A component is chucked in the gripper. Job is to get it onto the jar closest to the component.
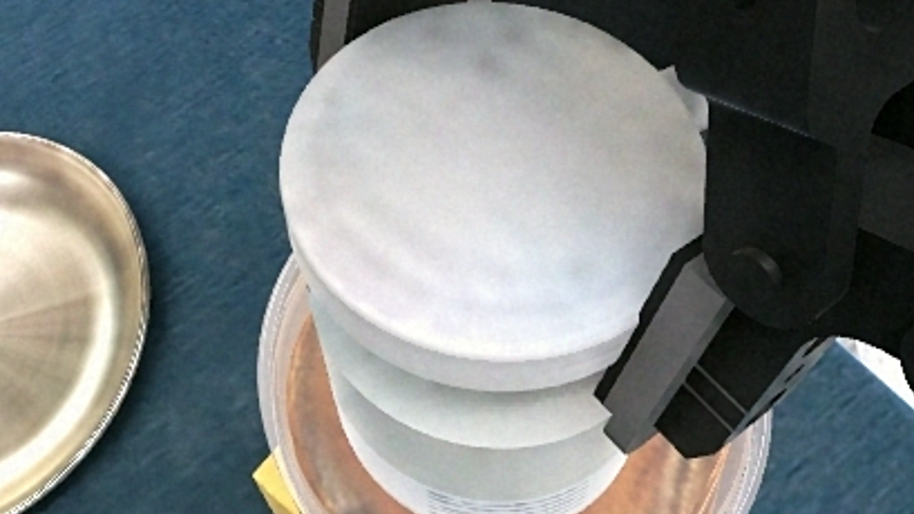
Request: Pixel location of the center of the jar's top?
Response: (485, 264)
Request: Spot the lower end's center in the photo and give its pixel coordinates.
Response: (484, 199)
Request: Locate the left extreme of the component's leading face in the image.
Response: (288, 188)
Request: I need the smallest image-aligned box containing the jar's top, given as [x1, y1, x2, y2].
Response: [307, 114, 679, 446]
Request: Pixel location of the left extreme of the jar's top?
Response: (305, 254)
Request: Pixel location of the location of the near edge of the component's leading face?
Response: (481, 392)
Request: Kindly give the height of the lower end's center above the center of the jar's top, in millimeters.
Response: 7.2 mm
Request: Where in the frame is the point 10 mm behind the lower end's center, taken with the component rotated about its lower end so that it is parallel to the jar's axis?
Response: (485, 159)
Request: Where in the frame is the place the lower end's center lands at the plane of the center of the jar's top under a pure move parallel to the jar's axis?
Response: (484, 225)
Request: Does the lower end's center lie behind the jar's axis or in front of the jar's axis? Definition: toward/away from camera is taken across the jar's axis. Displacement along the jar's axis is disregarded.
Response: Behind
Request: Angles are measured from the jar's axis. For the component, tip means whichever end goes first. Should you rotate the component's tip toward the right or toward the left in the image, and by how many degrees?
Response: Toward the right, 2°
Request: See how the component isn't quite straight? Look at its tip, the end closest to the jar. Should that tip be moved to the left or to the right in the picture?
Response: Right
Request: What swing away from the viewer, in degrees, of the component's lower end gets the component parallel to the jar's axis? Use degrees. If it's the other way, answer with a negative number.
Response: +2
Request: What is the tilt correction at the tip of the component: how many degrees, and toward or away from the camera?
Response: 2° away from the camera
